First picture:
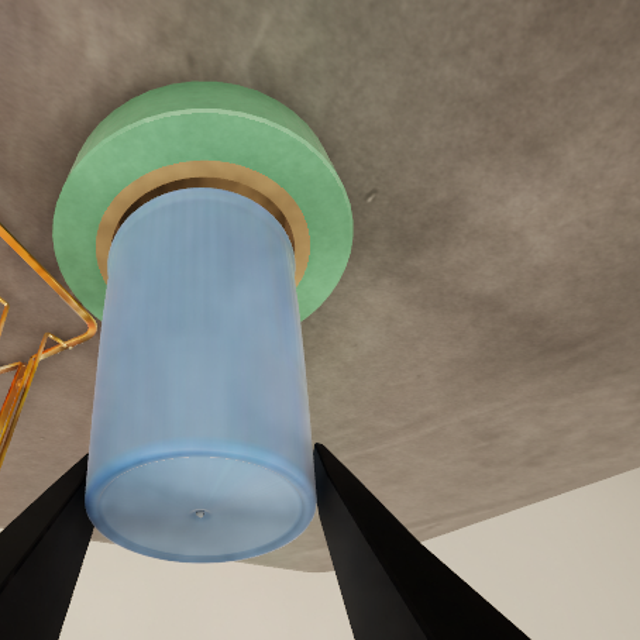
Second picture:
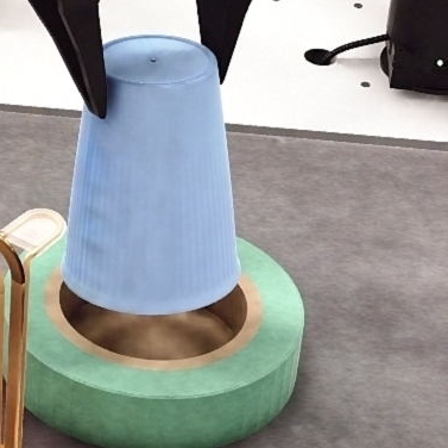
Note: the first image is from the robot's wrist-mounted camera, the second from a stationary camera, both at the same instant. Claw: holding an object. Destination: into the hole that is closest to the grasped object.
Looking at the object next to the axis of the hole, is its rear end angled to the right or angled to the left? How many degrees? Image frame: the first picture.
Left, 1 degree
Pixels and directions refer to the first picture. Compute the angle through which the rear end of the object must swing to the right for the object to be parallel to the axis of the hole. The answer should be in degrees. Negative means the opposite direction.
1
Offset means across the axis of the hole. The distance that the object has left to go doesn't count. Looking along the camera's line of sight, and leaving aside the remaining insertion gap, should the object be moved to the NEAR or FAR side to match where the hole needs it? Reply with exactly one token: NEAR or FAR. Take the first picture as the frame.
FAR
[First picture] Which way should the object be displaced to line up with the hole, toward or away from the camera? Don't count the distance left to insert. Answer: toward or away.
away
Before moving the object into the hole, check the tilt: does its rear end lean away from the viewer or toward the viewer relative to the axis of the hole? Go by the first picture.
Toward
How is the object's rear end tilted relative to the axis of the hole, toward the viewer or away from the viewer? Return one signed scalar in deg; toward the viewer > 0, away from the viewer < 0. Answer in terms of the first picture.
8
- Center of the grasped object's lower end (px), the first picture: (201, 276)
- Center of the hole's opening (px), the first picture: (202, 261)
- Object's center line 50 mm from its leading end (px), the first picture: (201, 353)
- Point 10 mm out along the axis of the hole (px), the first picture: (203, 274)
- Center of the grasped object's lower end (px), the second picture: (150, 269)
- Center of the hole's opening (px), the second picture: (153, 301)
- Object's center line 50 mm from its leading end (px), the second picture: (152, 173)
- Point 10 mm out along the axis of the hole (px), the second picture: (155, 284)
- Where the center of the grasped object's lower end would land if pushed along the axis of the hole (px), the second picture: (147, 297)
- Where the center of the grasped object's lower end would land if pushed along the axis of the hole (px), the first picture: (200, 254)
